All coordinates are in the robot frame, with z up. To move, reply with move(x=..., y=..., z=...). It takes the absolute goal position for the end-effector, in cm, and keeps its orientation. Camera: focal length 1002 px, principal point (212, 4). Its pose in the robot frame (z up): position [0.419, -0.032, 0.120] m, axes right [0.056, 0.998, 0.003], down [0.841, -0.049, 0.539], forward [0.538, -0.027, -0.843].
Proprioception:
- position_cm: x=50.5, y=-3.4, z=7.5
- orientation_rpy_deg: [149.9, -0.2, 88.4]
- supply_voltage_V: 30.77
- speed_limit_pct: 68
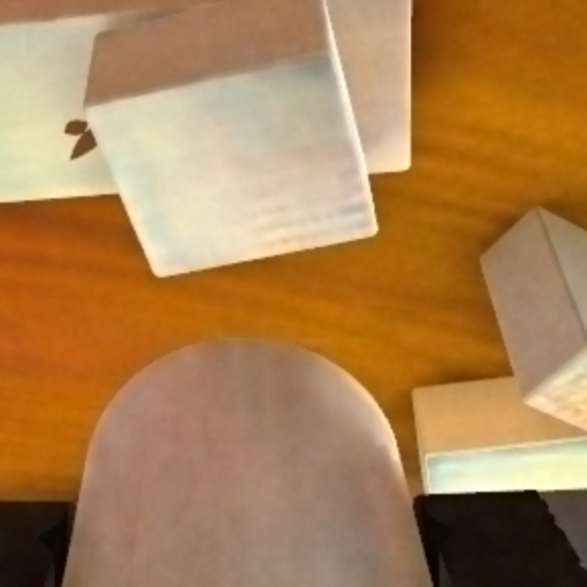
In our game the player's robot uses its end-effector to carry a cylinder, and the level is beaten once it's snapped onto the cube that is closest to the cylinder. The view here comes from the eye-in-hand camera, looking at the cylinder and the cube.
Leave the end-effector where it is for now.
move(x=50.5, y=-3.4, z=7.5)
